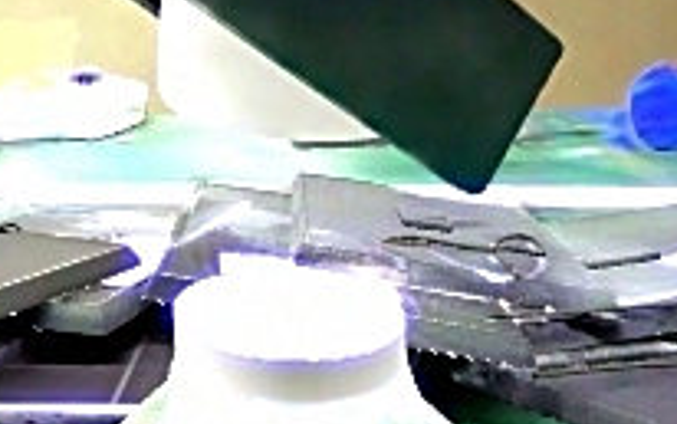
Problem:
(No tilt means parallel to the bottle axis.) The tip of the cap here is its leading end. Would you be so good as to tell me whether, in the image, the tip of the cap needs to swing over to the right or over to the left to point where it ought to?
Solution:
It needs to swing 4.4° over to the right.

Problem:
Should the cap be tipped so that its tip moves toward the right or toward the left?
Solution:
Its tip should move toward the right.

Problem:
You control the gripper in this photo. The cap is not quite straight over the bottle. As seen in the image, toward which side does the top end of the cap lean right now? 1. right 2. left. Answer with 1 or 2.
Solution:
1

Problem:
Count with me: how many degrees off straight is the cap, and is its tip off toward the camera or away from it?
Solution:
6.9 degrees, away from the camera.

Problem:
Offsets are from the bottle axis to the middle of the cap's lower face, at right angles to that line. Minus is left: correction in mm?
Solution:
-2 mm

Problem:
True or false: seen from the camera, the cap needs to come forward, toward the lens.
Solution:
True

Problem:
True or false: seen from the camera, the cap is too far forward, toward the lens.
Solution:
False

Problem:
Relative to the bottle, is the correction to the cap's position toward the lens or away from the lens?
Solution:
Toward the lens
